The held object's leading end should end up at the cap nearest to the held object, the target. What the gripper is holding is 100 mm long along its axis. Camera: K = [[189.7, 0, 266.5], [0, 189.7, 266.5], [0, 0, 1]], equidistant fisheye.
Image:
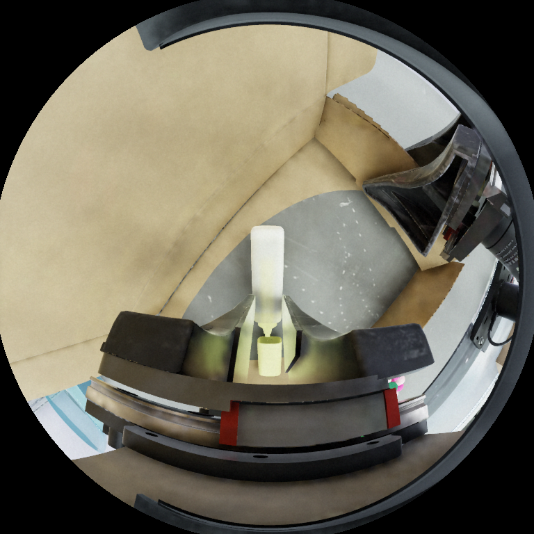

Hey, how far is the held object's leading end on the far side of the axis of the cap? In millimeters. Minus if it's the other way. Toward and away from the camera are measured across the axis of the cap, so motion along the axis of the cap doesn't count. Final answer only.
-5.9
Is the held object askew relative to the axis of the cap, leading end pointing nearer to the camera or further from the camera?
Further
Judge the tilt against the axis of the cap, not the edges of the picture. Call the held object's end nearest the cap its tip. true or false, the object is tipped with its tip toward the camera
false
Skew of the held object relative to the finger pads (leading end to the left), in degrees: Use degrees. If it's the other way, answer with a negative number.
-1.0
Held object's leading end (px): (267, 336)
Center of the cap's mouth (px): (269, 339)
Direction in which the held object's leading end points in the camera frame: [0.00, 0.92, 0.40]
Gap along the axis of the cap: 7.1 mm
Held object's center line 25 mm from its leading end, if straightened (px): (267, 311)
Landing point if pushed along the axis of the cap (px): (267, 342)
